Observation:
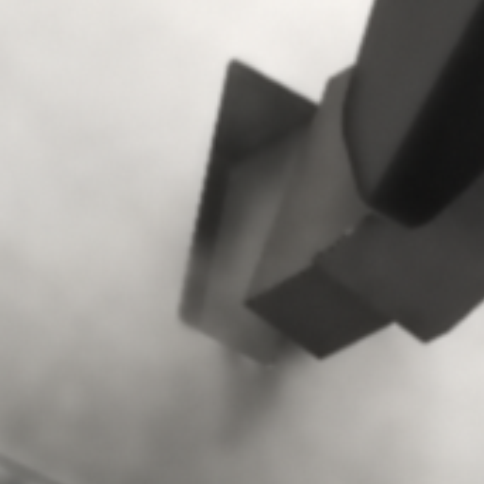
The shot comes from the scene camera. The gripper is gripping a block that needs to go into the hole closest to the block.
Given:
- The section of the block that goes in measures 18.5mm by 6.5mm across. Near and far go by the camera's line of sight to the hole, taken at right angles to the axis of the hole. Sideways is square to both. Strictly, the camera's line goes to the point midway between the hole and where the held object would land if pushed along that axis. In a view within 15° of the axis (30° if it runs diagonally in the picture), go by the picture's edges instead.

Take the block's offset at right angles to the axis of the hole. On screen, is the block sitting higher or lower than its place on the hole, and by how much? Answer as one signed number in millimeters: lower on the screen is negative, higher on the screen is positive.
-2.6 mm

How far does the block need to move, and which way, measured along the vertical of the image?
2.6 mm toward the top

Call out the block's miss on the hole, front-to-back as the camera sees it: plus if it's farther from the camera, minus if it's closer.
+2.6 mm

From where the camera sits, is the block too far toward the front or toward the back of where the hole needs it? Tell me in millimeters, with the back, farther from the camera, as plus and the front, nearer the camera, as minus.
+2.6 mm

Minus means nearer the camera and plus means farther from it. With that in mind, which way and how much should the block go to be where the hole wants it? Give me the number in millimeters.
-2.6 mm

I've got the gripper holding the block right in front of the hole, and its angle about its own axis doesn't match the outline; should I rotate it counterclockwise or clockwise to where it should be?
Rotate it 9° counterclockwise.

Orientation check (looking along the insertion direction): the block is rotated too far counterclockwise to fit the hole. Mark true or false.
False

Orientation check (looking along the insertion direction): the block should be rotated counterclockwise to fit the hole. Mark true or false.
True
